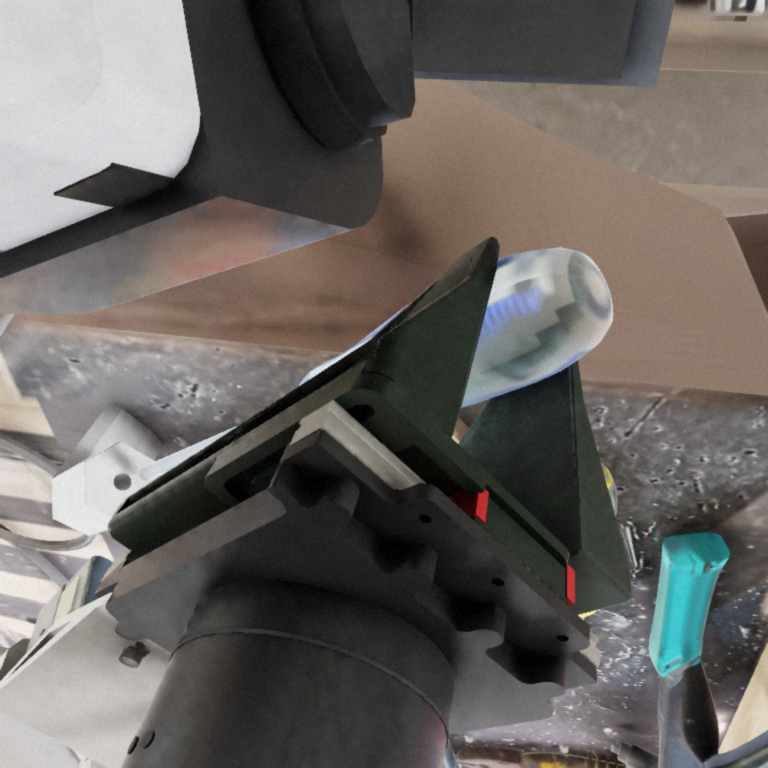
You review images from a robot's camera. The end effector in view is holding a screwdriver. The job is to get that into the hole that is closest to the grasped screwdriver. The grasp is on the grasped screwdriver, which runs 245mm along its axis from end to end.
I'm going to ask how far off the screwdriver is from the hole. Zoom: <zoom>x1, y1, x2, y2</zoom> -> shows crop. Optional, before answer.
<zoom>90, 430, 190, 530</zoom>
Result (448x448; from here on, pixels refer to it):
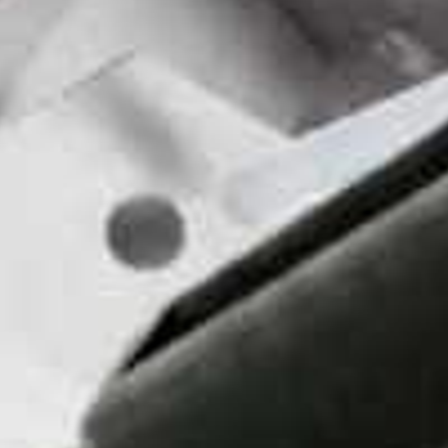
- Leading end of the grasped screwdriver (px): (244, 197)
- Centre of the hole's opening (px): (145, 232)
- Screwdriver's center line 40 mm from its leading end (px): (421, 122)
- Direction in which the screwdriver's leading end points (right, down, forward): [-0.68, 0.28, 0.67]
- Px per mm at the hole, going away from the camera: 9.1
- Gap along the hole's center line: 6.2 mm
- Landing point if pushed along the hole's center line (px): (219, 207)
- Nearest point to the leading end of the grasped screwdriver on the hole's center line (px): (169, 222)
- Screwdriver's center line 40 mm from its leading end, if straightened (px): (418, 122)
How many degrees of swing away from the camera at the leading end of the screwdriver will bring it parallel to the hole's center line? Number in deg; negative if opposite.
0
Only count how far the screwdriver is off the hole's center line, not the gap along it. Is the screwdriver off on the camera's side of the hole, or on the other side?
the other side
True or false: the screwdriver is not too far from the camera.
False
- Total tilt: 0°
